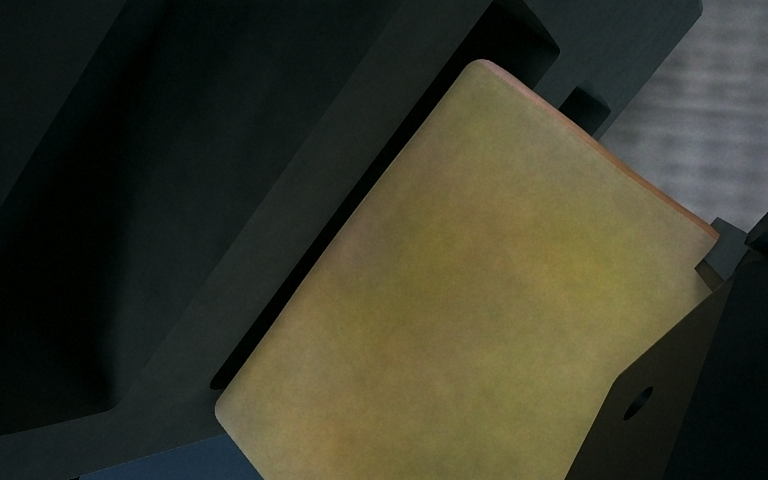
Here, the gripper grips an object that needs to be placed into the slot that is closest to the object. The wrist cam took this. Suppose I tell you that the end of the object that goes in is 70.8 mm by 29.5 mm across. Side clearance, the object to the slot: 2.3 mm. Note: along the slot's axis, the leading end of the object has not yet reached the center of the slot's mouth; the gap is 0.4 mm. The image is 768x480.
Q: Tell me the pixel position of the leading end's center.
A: [368, 245]

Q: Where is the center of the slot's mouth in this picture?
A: [391, 213]

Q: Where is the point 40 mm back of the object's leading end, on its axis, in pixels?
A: [552, 421]

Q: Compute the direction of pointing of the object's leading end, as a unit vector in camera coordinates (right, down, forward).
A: [-0.67, -0.64, 0.37]

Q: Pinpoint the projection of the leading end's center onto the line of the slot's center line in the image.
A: [392, 214]

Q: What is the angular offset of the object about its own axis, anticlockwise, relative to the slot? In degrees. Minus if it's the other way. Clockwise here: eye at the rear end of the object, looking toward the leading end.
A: 1

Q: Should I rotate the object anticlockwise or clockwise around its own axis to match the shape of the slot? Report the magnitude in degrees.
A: Clockwise, 1°

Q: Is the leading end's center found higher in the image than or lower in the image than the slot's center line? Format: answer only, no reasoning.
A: Lower

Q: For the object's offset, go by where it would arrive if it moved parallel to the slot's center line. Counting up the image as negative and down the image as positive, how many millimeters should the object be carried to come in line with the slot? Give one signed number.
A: -6.3 mm

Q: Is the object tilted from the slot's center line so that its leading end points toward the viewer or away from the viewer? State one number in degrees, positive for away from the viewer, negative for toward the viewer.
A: 1

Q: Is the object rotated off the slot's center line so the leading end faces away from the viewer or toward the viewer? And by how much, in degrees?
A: Away, 1°

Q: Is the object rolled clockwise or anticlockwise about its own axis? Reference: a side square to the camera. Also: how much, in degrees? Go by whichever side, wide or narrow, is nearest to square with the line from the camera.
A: Anticlockwise, 17°
